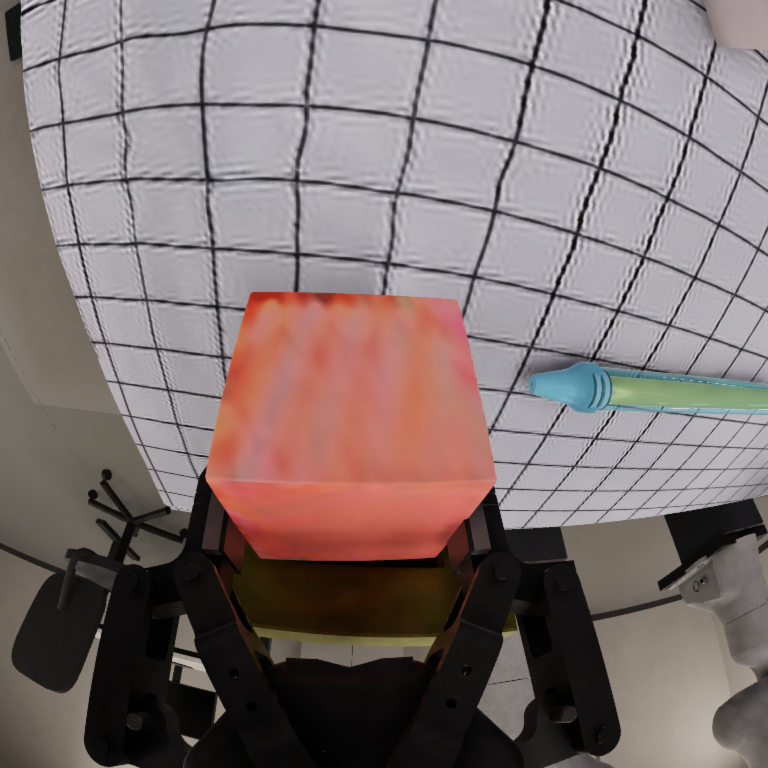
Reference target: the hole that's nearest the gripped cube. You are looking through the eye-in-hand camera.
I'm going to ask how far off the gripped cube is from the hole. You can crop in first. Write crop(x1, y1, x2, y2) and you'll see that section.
crop(90, 270, 450, 630)
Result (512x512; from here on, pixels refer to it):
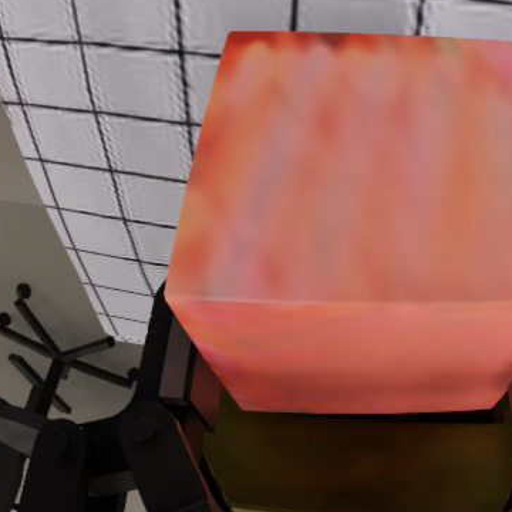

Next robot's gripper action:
Tilt the gripped cube's tail end 7° to the far side, pivoting on its leading end. Roll it 4° clockwise, as seen from its tail end. Shift the gripped cube 5.3 mm right. Then guide it straight in.

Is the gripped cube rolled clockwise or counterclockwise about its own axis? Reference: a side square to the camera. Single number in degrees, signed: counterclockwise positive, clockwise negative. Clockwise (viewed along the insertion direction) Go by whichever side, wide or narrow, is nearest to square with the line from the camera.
+2
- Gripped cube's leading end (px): (362, 301)
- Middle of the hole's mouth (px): (379, 312)
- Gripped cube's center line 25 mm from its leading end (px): (364, 259)
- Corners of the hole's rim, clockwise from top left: (279, 218), (490, 230), (509, 423), (241, 409)
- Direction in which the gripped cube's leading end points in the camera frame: [-0.10, 0.65, 0.76]
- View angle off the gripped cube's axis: 26°
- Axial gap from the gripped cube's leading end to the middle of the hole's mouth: 6.0 mm
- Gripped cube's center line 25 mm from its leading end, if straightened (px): (363, 249)
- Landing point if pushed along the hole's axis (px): (362, 312)
